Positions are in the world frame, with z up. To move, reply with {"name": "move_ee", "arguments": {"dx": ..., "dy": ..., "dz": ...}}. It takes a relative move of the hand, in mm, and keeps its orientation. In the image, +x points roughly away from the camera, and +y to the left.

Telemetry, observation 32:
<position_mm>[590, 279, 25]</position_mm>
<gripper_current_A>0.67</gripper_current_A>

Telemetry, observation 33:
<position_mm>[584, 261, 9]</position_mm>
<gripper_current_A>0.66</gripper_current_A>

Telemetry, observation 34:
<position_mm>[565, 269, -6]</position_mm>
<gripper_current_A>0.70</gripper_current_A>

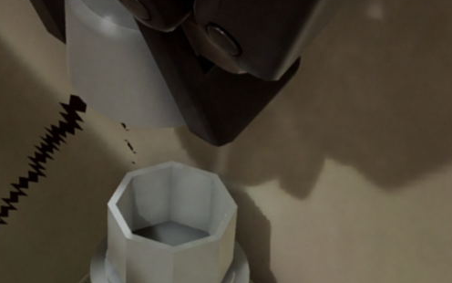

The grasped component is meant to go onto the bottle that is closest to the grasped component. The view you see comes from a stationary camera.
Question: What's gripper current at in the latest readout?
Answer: 0.70 A
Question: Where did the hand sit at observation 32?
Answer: [590, 279, 25]
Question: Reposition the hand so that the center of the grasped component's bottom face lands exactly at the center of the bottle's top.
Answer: {"name": "move_ee", "arguments": {"dx": 1, "dy": -4, "dz": -35}}
